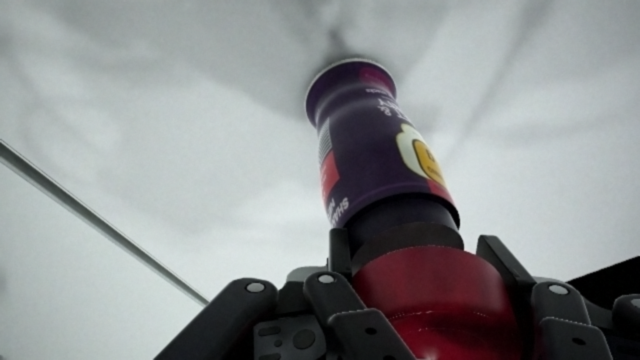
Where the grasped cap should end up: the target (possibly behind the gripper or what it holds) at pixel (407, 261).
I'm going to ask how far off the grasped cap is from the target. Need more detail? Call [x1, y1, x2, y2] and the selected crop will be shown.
[310, 80, 590, 360]
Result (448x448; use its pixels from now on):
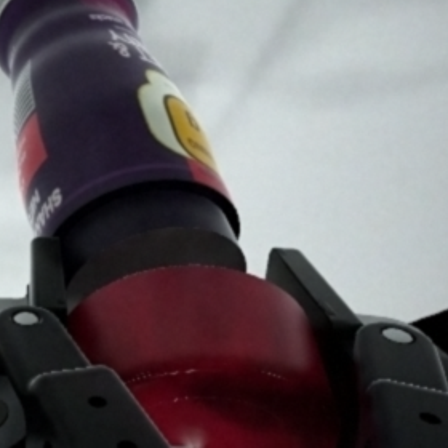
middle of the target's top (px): (155, 290)
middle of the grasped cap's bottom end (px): (179, 352)
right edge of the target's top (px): (246, 261)
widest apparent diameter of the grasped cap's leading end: 258 px
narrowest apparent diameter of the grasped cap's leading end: 160 px
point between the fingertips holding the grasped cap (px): (159, 274)
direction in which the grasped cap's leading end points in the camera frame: [0.04, -0.61, 0.79]
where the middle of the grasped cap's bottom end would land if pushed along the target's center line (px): (152, 275)
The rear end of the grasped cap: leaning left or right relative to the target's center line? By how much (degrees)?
left, 8°
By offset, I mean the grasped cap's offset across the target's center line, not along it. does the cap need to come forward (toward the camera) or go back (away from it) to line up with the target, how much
back, 6 mm
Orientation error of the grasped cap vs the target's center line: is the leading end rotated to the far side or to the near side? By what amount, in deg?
far side, 8°
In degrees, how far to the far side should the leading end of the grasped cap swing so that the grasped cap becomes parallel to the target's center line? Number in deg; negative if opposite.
-8
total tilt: 11°
